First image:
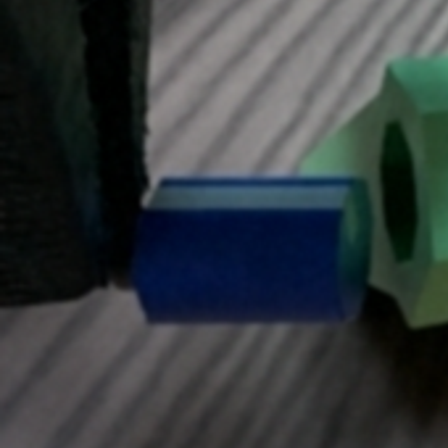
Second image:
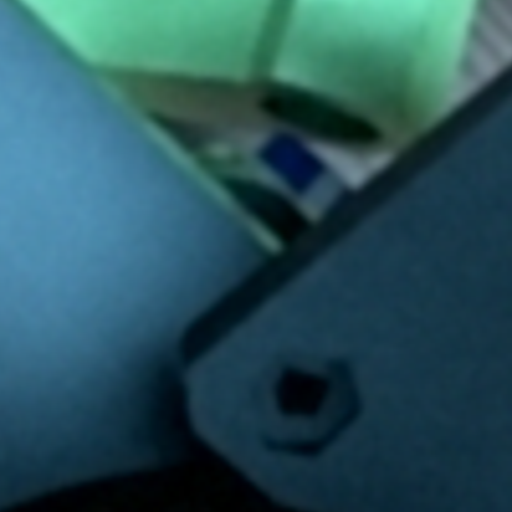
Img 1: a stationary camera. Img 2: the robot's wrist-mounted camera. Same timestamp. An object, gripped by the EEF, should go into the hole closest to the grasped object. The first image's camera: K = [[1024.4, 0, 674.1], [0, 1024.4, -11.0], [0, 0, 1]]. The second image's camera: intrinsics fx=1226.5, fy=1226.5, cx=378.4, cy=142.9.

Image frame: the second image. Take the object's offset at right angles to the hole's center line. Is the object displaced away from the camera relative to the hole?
Yes
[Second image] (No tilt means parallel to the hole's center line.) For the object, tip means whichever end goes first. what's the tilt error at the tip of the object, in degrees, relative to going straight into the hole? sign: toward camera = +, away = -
+5°
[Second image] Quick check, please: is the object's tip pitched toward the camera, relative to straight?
Yes
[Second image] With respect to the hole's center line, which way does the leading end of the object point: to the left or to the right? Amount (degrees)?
right, 26°
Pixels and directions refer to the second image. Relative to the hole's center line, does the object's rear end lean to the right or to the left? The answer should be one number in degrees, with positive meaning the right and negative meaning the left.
-26
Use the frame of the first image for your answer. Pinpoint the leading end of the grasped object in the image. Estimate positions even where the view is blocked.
(356, 247)
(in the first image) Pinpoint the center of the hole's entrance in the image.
(397, 191)
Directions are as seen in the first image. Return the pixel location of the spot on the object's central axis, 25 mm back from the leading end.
(147, 248)
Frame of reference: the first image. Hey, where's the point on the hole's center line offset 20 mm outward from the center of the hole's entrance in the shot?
(224, 213)
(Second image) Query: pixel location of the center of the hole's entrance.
(320, 120)
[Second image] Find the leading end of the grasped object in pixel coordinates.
(323, 169)
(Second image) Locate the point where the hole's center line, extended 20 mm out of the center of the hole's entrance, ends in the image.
(281, 257)
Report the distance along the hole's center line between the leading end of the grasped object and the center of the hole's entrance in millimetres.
5 mm
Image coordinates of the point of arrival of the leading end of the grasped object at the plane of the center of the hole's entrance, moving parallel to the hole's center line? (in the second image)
(333, 134)
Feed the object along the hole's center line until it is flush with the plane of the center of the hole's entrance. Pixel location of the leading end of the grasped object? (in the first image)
(400, 240)
